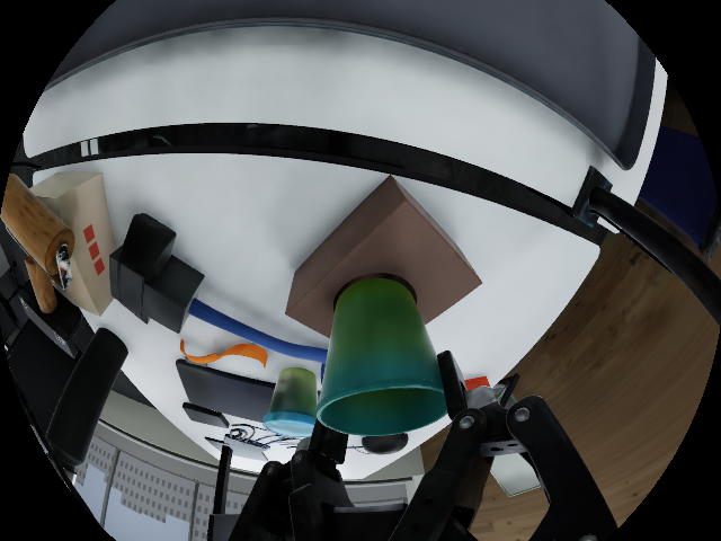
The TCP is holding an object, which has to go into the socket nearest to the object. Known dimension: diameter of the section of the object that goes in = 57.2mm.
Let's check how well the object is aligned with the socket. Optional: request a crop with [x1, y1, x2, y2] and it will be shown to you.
[250, 190, 470, 410]
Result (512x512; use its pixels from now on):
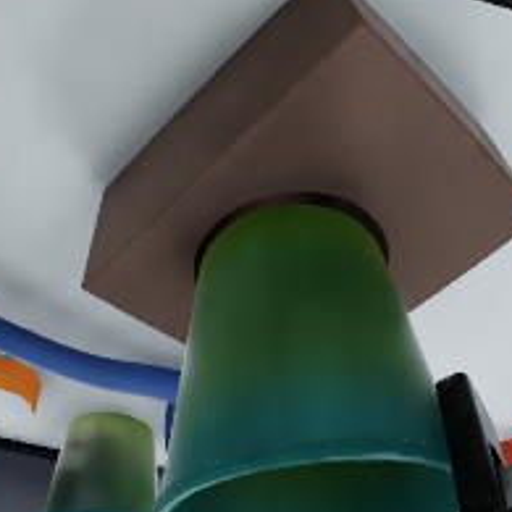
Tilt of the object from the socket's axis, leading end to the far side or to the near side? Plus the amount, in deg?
far side, 0.7°
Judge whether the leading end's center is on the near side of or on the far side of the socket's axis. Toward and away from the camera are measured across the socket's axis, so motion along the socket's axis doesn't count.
near side
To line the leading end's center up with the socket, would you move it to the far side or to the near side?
far side
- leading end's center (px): [291, 271]
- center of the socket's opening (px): [292, 270]
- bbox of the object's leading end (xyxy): [201, 200, 379, 329]
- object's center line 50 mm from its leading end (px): [308, 421]
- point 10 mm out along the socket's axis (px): [296, 295]
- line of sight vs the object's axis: 44.4°
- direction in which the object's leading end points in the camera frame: [-0.04, -0.58, 0.81]
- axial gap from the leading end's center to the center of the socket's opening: 3 mm
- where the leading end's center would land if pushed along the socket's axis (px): [290, 264]
